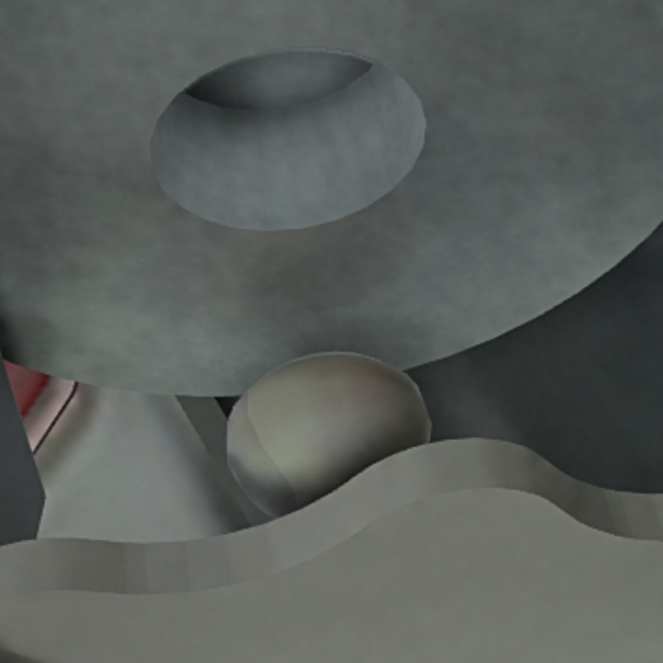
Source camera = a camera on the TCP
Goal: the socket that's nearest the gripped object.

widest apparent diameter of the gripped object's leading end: 171 px
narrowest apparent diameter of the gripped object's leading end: 102 px
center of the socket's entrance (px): (289, 144)
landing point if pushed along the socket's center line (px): (314, 348)

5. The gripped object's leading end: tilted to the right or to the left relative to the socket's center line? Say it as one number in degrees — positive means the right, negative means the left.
-1
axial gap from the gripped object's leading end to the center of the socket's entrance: 0.0029 m
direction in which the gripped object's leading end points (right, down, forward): [-0.16, -0.65, 0.75]
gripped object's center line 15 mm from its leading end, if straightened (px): (354, 621)
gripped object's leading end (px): (320, 388)

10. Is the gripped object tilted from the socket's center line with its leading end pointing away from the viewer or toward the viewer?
away

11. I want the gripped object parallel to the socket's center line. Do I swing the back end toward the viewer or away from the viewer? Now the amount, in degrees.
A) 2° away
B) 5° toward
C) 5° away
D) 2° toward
C

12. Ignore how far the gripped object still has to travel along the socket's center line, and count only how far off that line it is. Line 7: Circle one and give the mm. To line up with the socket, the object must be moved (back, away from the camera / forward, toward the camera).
Forward, toward the camera, 20.3 mm
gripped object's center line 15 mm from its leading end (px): (358, 609)
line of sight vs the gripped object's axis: 54°
